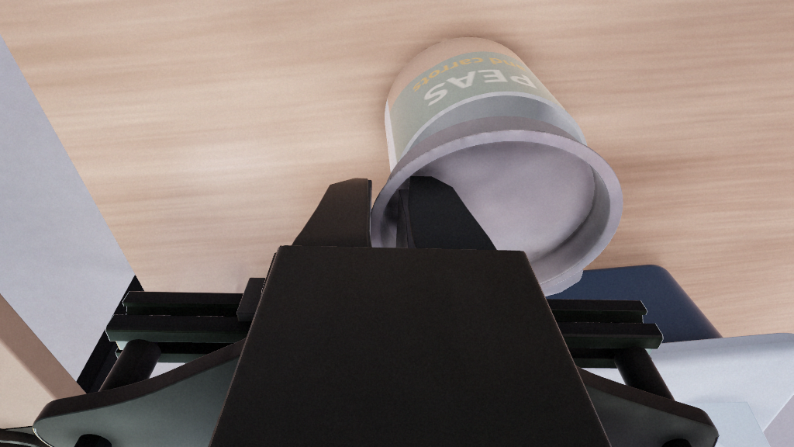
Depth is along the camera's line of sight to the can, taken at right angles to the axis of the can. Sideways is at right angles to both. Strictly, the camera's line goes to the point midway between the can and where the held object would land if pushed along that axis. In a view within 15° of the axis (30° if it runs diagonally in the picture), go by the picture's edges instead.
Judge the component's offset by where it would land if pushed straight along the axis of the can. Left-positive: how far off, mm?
3.2 mm

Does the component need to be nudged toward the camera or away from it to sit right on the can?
Away from it

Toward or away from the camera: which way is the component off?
Toward the camera

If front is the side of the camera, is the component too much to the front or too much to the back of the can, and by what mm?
Too much to the front, 7.3 mm.

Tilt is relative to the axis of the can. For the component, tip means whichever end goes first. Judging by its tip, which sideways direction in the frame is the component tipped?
Right

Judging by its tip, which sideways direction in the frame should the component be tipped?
Left

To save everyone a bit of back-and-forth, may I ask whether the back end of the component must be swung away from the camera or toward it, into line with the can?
Toward
